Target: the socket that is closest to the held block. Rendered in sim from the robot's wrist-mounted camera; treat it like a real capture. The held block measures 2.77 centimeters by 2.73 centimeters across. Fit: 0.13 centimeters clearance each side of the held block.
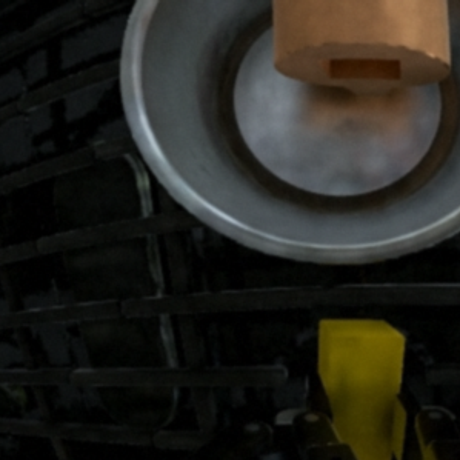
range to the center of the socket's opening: 17.7 cm
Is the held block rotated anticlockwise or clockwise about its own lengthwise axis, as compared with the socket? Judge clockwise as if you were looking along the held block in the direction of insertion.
clockwise
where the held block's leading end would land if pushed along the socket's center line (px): (365, 53)
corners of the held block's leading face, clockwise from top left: (319, 319), (384, 319), (406, 336), (329, 336)
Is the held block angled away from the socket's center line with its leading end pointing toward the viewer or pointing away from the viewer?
away
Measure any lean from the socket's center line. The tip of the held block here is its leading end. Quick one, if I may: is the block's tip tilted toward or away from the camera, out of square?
Away
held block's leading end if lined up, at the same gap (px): (357, 309)
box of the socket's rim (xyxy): [317, 59, 401, 79]
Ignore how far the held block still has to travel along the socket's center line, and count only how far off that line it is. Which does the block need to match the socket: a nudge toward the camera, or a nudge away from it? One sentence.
It needs a nudge away from the camera.
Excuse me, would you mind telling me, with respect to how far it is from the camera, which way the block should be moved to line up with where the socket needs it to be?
Farther from the camera
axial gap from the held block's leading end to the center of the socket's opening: 100.0 mm
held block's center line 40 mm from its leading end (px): (353, 423)
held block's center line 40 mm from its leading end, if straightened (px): (352, 418)
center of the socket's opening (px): (362, 69)
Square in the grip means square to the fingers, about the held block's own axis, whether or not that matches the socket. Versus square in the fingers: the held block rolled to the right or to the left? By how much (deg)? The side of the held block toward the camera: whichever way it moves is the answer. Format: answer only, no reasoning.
right, 3°
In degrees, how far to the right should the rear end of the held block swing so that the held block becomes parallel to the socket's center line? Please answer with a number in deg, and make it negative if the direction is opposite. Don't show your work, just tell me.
-1
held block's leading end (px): (359, 327)
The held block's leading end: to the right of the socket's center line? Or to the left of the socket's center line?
right
